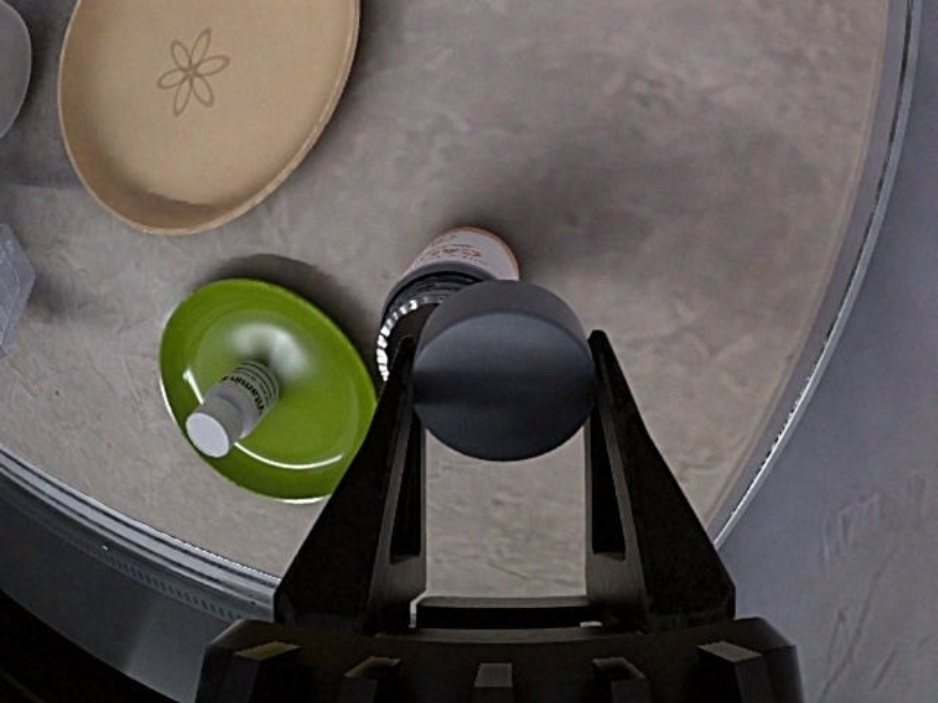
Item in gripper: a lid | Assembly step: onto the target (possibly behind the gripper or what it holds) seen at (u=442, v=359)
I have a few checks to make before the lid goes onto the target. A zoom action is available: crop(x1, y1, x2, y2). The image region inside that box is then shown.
crop(200, 120, 590, 510)
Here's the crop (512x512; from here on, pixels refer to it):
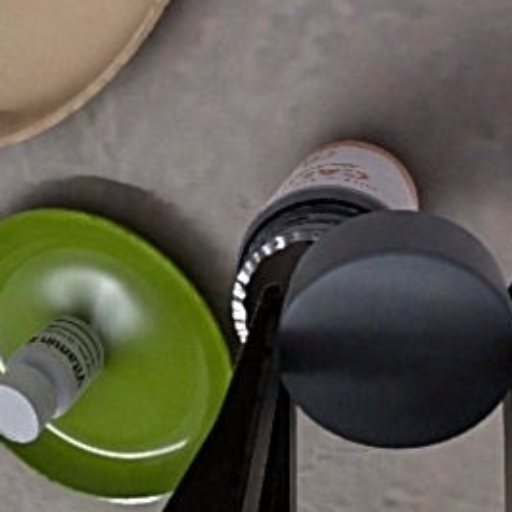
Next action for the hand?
Tilt the lid's tail end 2° left and 8° towards the camera, pivoting on its leading end. Shift the lid 17.8 mm left and 6.2 mm away from the camera. Then guide it straight on.
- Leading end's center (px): (397, 313)
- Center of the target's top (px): (317, 314)
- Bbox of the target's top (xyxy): [232, 230, 405, 390]
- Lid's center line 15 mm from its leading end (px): (398, 353)
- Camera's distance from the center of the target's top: 14.3 cm
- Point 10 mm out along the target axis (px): (311, 333)
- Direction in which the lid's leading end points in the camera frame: [0.06, -0.52, 0.85]
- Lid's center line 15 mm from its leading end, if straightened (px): (397, 344)
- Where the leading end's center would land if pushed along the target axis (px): (398, 303)
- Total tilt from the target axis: 8°
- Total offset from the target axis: 18.8 mm
